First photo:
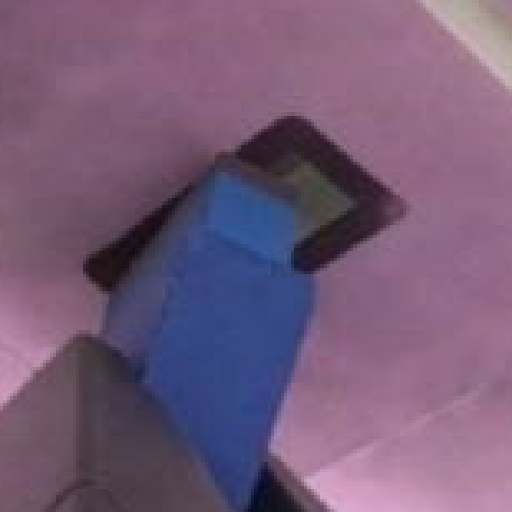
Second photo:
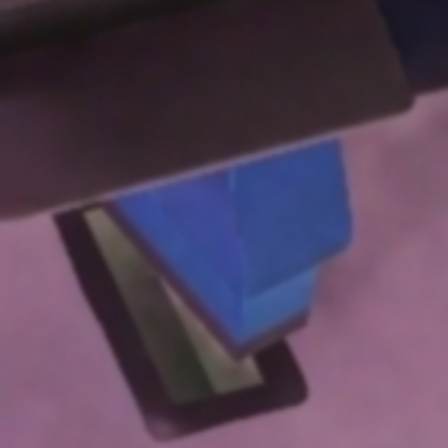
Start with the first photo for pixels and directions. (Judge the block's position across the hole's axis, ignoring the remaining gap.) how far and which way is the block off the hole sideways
2.6 mm left
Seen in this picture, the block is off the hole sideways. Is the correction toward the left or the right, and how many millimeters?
Toward the right, 2.6 mm
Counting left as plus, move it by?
-2.6 mm
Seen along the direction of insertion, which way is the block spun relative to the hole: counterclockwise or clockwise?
It's spun counterclockwise.
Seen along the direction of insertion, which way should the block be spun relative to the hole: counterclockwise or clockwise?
It should be spun clockwise.
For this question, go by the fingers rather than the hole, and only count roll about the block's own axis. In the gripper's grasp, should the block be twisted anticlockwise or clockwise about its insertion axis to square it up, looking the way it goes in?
Clockwise
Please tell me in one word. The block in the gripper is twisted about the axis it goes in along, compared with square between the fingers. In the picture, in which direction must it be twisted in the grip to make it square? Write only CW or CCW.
CW
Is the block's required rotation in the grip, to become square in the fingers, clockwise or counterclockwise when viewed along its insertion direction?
Clockwise
